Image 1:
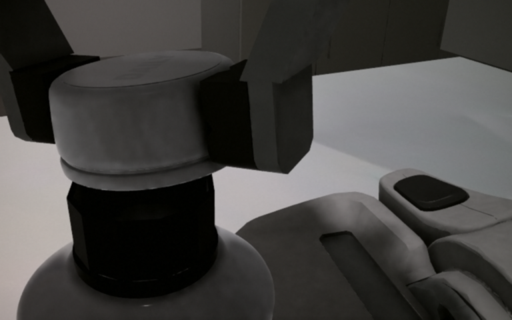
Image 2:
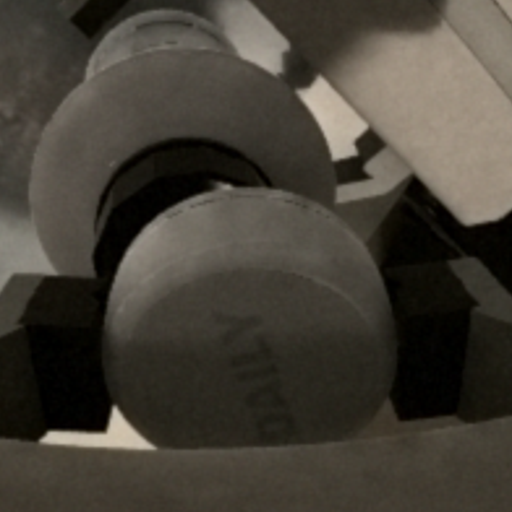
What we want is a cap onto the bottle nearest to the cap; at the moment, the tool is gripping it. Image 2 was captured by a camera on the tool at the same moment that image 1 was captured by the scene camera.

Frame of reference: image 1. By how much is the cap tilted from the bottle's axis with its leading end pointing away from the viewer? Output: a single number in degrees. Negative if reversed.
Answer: -5
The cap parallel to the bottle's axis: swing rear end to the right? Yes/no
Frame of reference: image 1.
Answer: yes
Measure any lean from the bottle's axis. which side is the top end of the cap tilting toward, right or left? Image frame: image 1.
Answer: left
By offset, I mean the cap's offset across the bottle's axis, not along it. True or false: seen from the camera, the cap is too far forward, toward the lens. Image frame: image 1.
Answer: True
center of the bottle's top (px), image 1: (143, 184)
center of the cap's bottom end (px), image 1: (157, 151)
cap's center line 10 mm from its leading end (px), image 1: (150, 107)
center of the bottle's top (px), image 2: (196, 267)
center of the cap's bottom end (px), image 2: (247, 308)
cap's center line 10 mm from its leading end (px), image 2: (249, 343)
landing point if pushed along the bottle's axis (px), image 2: (236, 275)
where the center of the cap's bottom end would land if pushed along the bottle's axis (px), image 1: (160, 195)
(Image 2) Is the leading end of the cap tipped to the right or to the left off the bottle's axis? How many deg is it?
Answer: 7 deg right
